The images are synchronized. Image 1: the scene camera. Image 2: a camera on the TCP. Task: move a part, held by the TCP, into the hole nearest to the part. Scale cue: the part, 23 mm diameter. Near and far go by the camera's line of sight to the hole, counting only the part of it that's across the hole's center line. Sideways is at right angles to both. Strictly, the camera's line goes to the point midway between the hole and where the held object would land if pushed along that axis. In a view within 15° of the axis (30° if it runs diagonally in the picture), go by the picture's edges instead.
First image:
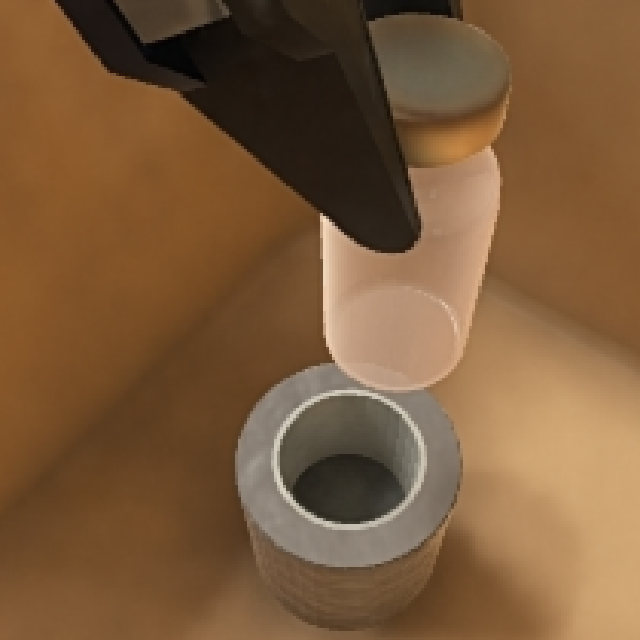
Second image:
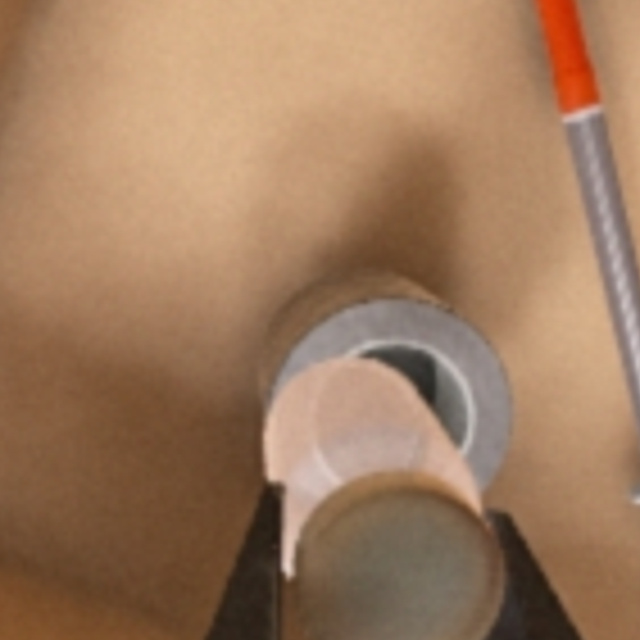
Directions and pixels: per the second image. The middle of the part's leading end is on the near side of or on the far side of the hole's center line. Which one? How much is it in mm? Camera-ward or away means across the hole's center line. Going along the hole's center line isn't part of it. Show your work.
The second image: leading end at [347, 435], hole at [391, 422]
The first image: leading end at [395, 335], hole at [349, 455]
Let g be the gap along the axis, d the offset away from the second image's camera, and s the offset to the right in the second image
s ≈ -7.0 mm
In the second image it looks -1.8 mm out along the axis: 0.3 g + 0.95 d + 0.07 s = -1.8
In the first image it looks 19.8 mm out along the axis: 0.42 g - 0.3 d - 0.86 s = 19.8
Solving: g = 26.0 mm, d = -9.6 mm
Answer: 9.6 mm to the near side
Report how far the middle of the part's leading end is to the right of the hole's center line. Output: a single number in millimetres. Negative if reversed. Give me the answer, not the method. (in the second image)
-7.0
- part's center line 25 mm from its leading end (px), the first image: [406, 231]
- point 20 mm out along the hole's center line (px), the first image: [351, 403]
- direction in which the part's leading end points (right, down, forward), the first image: [-0.04, 0.58, 0.81]
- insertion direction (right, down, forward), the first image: [-0.05, 0.57, 0.82]
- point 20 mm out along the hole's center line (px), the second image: [412, 456]
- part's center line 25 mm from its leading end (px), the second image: [368, 494]
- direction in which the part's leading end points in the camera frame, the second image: [-0.11, -0.29, 0.95]
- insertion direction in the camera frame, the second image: [-0.12, -0.27, 0.95]
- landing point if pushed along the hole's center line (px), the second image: [329, 393]
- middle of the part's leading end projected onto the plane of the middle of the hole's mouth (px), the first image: [386, 411]
